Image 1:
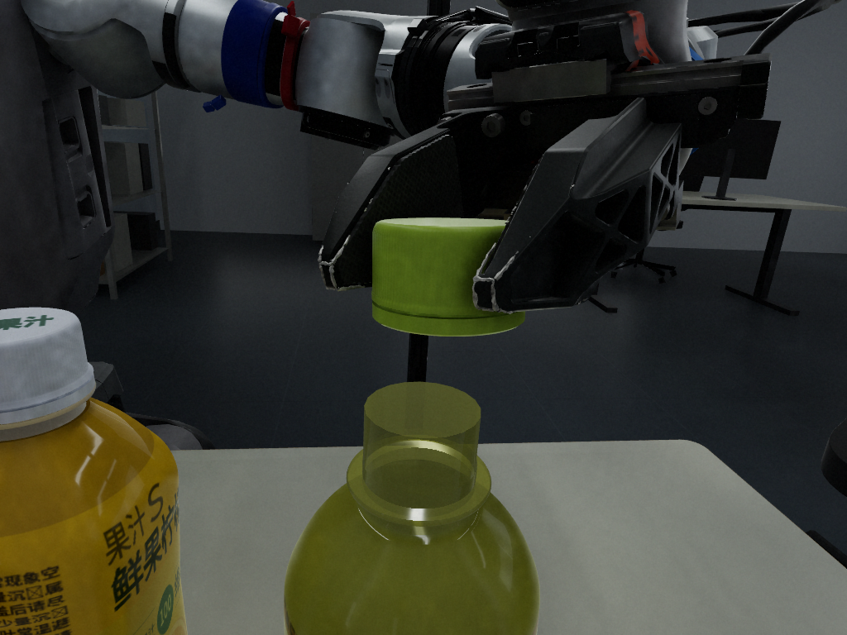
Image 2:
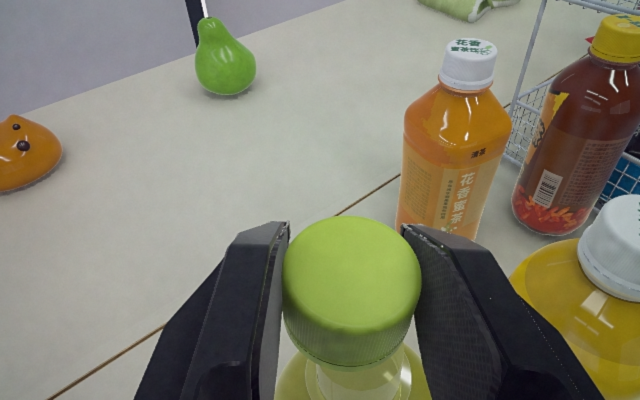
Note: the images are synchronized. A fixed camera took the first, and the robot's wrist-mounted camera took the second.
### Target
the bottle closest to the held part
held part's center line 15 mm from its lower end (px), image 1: (450, 239)
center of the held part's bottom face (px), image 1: (448, 316)
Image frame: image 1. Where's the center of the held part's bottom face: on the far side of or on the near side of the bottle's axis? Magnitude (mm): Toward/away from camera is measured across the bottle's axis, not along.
near side, 0.4 mm
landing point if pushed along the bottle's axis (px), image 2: (346, 350)
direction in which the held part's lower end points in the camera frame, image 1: [-0.01, 0.97, 0.24]
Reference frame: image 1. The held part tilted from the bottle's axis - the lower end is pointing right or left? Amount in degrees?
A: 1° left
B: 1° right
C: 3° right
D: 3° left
C
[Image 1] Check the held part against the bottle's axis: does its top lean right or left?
left
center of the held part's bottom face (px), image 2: (345, 309)
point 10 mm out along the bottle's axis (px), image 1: (425, 362)
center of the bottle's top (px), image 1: (422, 406)
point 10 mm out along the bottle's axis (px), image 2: (359, 326)
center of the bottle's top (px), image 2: (359, 345)
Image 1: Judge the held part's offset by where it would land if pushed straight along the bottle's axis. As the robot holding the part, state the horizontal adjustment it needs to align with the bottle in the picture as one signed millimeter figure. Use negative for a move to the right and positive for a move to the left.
+3.8 mm
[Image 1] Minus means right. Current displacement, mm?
-3.8 mm
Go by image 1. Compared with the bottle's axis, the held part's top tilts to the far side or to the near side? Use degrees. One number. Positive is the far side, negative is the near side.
5
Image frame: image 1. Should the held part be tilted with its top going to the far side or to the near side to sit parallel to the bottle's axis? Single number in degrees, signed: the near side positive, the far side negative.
5
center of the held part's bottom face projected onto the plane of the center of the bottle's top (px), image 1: (441, 409)
